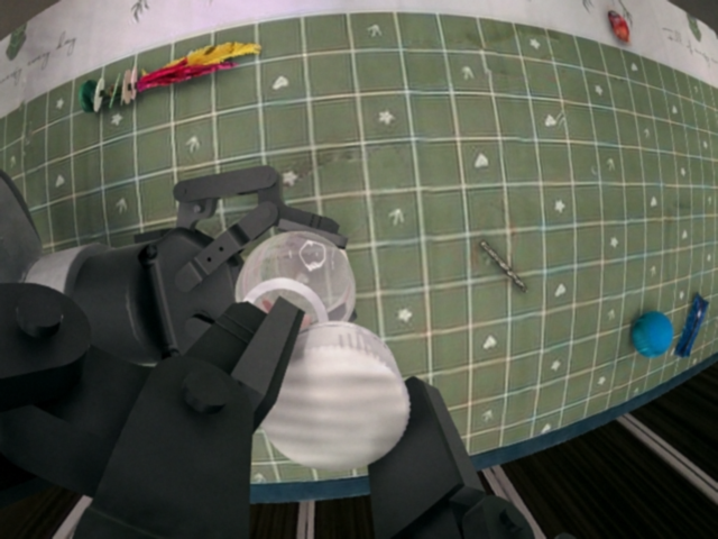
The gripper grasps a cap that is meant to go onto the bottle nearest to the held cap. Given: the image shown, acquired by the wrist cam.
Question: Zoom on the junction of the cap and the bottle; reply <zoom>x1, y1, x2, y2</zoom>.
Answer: <zoom>180, 210, 500, 530</zoom>
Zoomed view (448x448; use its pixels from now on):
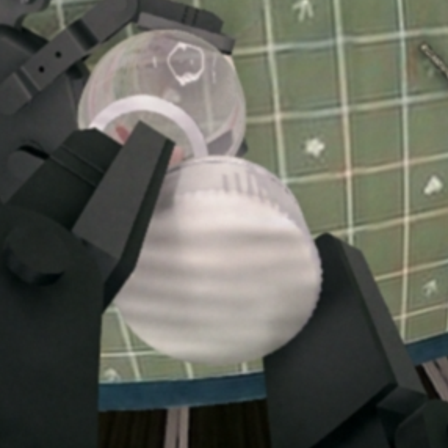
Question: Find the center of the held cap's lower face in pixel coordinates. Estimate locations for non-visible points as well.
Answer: (215, 240)
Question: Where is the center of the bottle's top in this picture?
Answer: (144, 159)
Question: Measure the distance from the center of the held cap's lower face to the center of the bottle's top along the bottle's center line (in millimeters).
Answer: 43.6 mm
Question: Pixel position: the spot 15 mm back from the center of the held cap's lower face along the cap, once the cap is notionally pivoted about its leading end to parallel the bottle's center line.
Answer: (216, 287)
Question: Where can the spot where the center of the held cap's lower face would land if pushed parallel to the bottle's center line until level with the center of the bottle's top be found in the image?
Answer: (212, 161)
